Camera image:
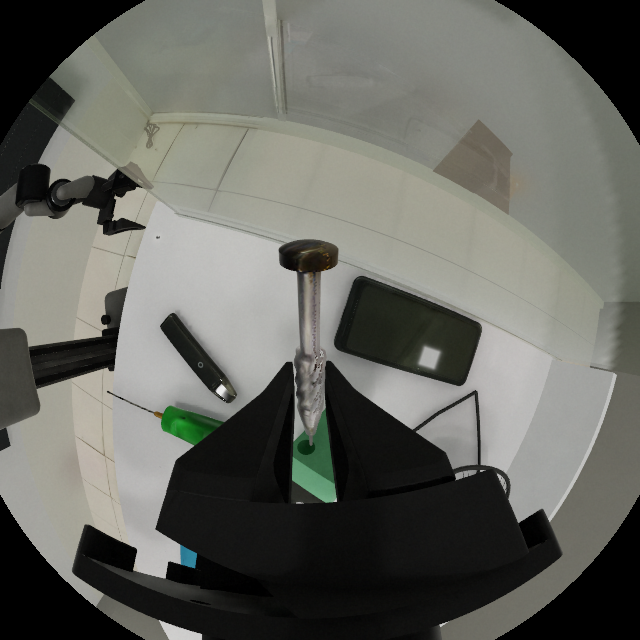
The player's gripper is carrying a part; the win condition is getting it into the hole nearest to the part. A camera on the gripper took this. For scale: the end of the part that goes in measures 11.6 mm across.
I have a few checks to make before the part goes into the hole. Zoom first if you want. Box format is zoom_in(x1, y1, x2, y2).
zoom_in(260, 400, 360, 500)
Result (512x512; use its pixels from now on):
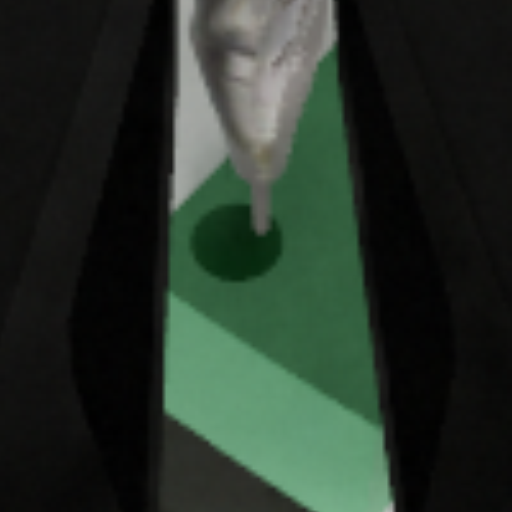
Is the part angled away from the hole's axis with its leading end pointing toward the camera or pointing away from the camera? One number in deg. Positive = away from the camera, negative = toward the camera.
4
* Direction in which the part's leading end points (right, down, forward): [-0.02, 0.82, 0.58]
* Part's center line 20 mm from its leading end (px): (259, 152)
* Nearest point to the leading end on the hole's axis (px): (233, 197)
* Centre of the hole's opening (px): (236, 241)
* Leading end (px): (261, 226)
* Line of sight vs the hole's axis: 29°
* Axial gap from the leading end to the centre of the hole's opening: 12.1 mm
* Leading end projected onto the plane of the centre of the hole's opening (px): (263, 269)
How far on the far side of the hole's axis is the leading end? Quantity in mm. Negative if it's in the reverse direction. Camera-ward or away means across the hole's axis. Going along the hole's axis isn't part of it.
-4.7
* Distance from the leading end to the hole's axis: 5.8 mm
